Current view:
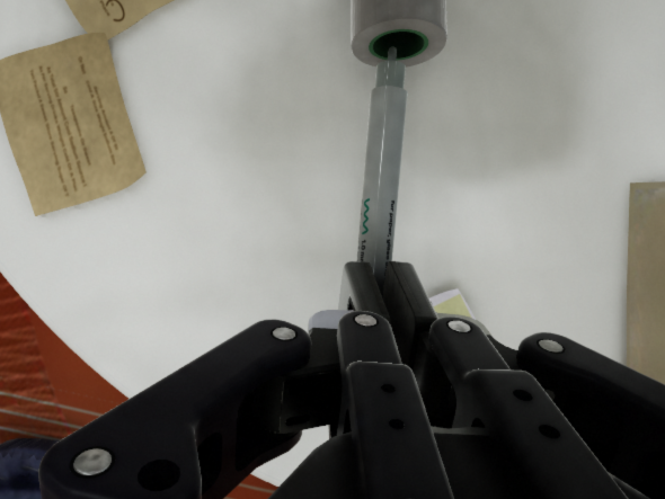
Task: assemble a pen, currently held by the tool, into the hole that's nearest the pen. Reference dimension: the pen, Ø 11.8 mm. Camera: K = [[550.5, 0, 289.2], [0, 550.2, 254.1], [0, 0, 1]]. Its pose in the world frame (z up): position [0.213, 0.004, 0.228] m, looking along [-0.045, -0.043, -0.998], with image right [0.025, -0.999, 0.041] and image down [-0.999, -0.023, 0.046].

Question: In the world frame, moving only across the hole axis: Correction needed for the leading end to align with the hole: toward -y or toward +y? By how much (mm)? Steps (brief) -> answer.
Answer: Move to the right ≈ 1.7 mm, along [0.05, -0.97, 0.23]
Move away from the viewer ≈ 3.2 mm, along [-0.20, -0.24, -0.95]
y: 1.7 × -0.97 + 3.2 × -0.24 = -2.4 mm
Final answer: 2.4 mm -y
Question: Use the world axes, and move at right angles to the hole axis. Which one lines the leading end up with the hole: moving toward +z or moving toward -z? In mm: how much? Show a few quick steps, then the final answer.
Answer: Move to the right ≈ 1.7 mm, along [0.05, -0.97, 0.23]
Move away from the viewer ≈ 3.2 mm, along [-0.20, -0.24, -0.95]
z: 1.7 × 0.23 + 3.2 × -0.95 = -2.6 mm
Final answer: 2.6 mm -z
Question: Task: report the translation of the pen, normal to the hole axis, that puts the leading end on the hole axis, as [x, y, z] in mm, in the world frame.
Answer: [-0.5, -2.5, -2.6]
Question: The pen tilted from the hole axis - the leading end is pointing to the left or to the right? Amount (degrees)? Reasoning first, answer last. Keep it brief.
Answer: Leading end at [392, 46]
50 mm back along its center line: [379, 198]
If it were straight, that would be at [395, 196]
The difference has a component of 15.7 px to the left
At about 3.24 px/mm, that's 15.7 / 3.24 = 4.8 mm
Its rear end leans asin(4.8 / 50) = 6° that way, so its leading end points to the right
Final answer: 6° right
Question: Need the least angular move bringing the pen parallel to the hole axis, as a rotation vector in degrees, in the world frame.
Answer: [1, 5, 4]
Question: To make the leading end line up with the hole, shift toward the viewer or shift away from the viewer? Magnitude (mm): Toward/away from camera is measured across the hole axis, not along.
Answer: 3.2 mm away
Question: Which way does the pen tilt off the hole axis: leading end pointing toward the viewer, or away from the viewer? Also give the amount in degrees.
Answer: 4° toward
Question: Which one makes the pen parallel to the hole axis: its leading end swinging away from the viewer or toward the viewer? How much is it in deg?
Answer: 4° away
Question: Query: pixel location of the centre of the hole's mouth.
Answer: [398, 45]
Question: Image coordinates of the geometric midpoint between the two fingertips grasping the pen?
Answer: [373, 290]
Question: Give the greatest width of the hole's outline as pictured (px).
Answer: 52
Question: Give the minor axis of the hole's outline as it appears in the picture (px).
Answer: 26
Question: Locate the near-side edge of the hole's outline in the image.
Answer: [398, 31]
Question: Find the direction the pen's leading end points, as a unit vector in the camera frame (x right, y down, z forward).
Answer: [0.10, -0.99, 0.07]
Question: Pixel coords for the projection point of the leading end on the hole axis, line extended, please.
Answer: [398, 51]
